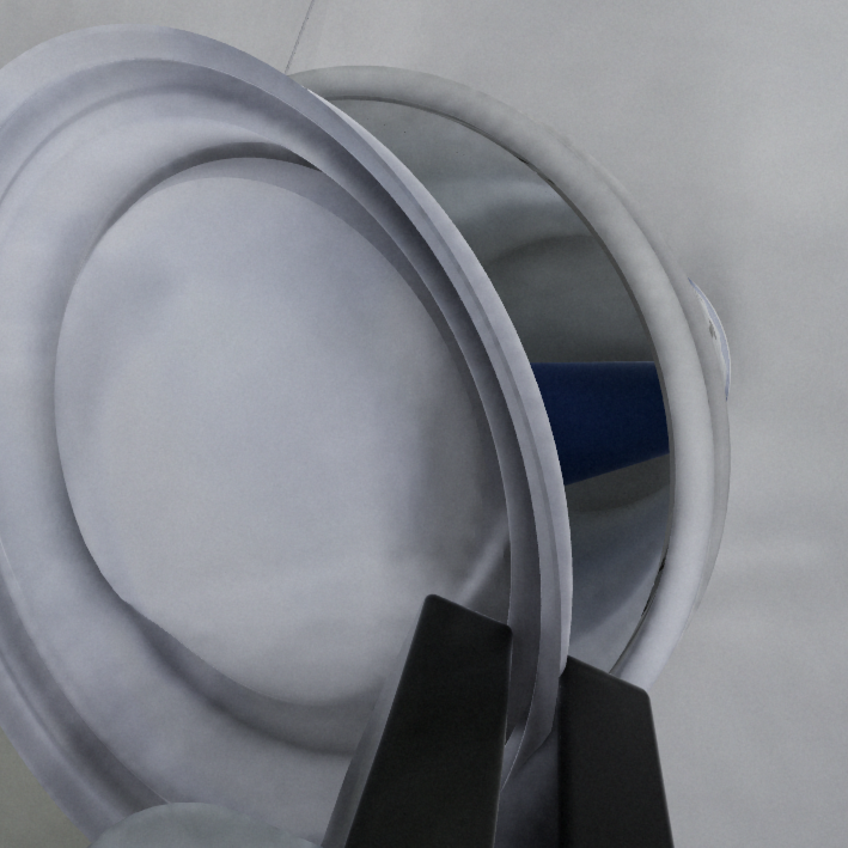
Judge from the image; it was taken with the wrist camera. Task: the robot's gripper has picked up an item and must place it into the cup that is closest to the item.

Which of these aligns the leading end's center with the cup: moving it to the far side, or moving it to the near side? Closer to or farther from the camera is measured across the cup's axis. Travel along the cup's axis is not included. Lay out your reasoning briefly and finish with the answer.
Leading end at (246, 460), cup at (306, 443)
Gap along the axis ≈ 7.2 mm
Pushed straight in, it lands at (281, 450)
Its miss has a component of 26.1 px to the far side
Scale that way ≈ 6.43 px/mm
Offset = 26.1 / 6.43 = 4.1 mm
So: near side

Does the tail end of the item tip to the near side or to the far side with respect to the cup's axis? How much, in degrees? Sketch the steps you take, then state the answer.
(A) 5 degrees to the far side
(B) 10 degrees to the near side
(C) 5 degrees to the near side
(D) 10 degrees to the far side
If it were straight, the item would be seen about 40° from end-on
It's seen about 45° from end-on
Its tail end leans 45 - 40 = 5° to the far side, so its leading end points to the near side
So: A

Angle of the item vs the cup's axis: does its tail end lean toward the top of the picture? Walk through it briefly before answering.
Leading end at (246, 460)
20 mm back along its center line: (117, 509)
If it were straight, that would be at (124, 491)
The difference has a component of 15.6 px toward the bottom of the picture
At about 9.88 px/mm, that's 15.6 / 9.88 = 1.6 mm
Its tail end leans asin(1.6 / 20) = 5° that way, so its leading end points toward the top of the picture
So: no
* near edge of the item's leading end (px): (528, 389)
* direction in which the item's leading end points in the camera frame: [0.64, -0.19, 0.74]
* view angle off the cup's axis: 35 degrees
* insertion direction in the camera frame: [0.60, -0.09, 0.79]
